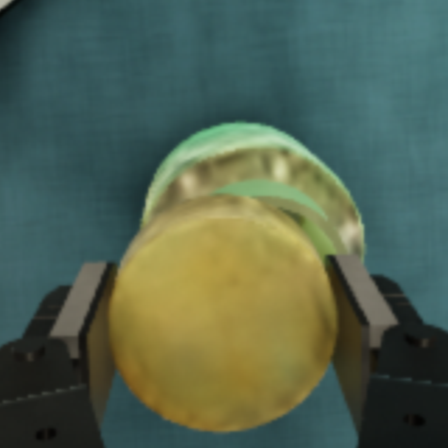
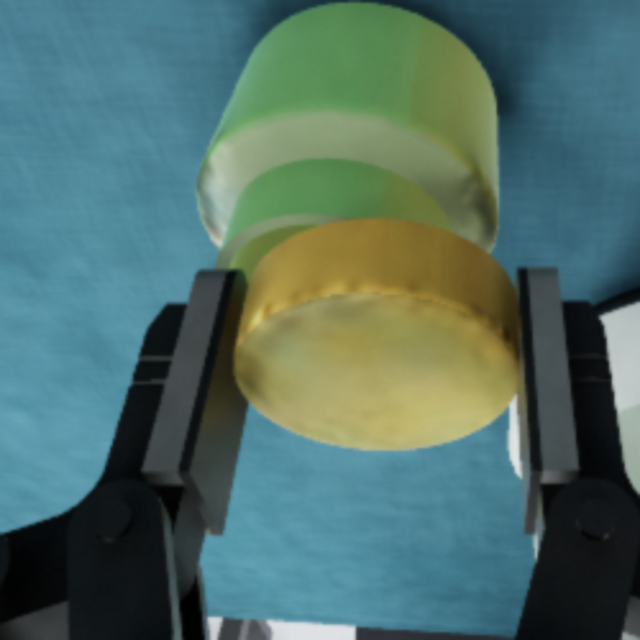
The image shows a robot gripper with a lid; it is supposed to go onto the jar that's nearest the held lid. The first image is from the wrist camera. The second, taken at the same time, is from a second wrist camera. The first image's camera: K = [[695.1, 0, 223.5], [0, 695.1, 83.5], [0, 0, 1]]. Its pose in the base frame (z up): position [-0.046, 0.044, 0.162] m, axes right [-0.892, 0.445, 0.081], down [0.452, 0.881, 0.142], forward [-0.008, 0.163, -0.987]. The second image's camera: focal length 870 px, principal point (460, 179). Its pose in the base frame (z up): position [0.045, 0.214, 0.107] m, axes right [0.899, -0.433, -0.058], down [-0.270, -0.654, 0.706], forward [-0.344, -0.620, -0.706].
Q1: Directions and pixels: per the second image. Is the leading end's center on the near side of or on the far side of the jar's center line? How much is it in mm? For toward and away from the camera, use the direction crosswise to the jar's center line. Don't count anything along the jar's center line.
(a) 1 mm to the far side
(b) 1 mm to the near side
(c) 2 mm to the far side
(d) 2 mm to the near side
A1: d

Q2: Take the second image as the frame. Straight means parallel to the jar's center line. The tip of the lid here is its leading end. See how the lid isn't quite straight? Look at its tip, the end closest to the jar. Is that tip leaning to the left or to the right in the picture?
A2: Left

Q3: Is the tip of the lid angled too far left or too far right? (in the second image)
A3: Too far left

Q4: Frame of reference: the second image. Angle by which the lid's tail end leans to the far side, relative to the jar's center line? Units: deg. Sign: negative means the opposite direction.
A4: -1

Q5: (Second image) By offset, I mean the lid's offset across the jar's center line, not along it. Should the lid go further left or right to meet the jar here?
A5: left
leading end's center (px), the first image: (221, 295)
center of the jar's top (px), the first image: (262, 285)
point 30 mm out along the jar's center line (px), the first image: (283, 353)
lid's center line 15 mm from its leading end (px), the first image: (222, 328)
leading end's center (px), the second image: (383, 308)
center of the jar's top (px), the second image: (332, 293)
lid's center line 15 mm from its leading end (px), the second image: (378, 382)
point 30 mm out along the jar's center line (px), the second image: (301, 449)
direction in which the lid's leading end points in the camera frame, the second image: [0.00, -0.70, 0.71]
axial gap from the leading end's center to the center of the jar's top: 3 mm
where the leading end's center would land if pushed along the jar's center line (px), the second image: (385, 294)
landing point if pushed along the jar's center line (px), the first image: (220, 289)
